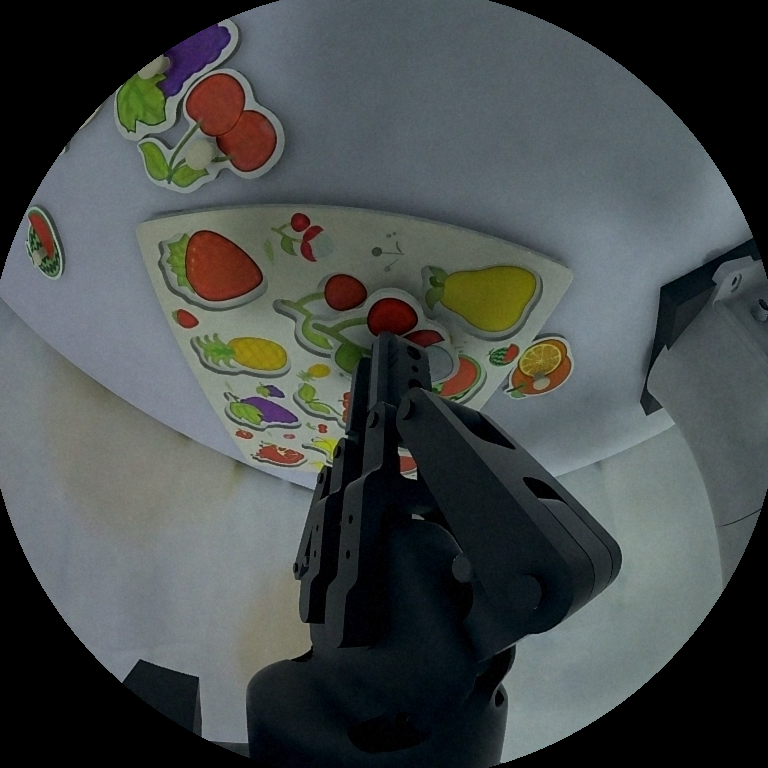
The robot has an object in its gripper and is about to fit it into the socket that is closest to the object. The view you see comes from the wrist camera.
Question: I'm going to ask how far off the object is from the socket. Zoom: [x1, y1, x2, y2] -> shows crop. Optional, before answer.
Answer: [200, 180, 550, 530]
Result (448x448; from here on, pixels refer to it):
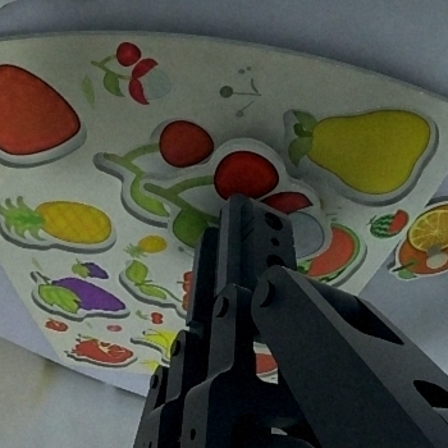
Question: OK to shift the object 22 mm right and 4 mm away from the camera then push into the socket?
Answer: No. That move goes the wrong way. Shift the object 22 mm left and 4 mm away from the camera. Then push it straight in.
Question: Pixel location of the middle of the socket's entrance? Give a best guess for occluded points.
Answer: [186, 191]
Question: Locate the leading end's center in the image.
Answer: [242, 214]
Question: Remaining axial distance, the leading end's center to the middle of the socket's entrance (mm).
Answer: 16 mm
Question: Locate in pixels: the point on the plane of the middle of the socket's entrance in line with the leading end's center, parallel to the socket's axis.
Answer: [241, 187]
